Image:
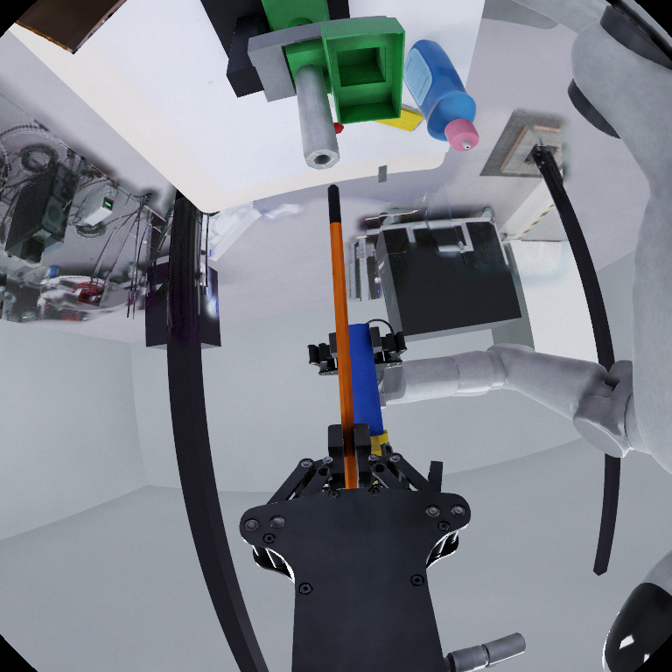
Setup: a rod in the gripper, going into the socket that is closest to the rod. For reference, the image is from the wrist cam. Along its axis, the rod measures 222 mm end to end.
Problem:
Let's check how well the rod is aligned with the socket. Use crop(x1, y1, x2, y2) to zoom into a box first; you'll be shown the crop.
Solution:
crop(270, 130, 370, 230)
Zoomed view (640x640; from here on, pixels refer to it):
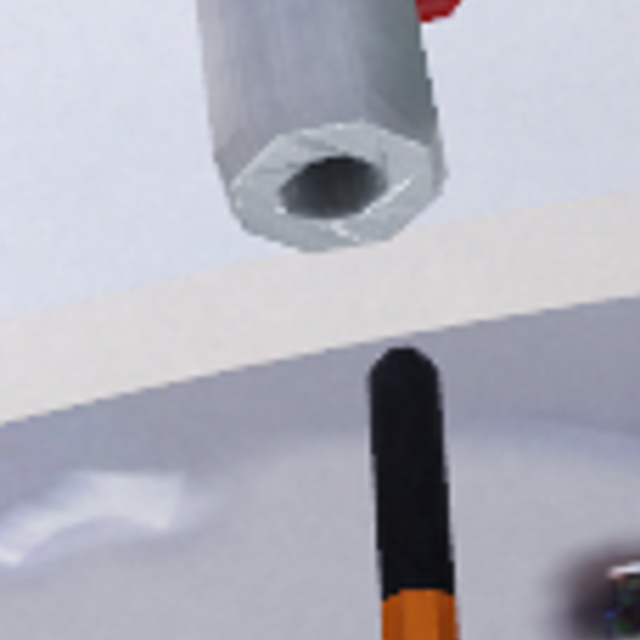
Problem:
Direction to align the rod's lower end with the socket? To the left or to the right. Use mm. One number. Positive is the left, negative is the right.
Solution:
+3.9
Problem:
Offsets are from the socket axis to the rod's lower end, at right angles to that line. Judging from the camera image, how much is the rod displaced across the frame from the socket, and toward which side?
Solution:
3.9 mm toward the right
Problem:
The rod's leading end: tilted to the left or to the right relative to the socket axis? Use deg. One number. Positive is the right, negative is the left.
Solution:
+4
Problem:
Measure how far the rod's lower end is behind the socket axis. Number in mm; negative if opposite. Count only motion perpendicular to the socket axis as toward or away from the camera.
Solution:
-5.8
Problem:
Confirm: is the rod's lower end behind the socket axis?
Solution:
No
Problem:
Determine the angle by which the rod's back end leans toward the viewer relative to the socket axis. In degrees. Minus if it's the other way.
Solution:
-4
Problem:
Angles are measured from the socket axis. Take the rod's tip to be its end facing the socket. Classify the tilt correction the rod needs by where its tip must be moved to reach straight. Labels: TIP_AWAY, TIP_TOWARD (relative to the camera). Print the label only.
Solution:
TIP_AWAY
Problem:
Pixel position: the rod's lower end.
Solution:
x=401, y=355
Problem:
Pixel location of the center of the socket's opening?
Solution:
x=336, y=191
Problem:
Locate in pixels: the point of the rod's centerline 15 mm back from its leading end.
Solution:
x=410, y=486
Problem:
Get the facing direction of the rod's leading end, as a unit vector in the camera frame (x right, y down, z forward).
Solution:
[-0.06, -1.00, 0.07]
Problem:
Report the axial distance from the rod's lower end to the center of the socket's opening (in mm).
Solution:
27.6
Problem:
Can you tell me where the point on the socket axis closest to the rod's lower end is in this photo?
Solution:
x=367, y=393
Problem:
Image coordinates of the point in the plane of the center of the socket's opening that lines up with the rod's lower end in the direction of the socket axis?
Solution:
x=367, y=151
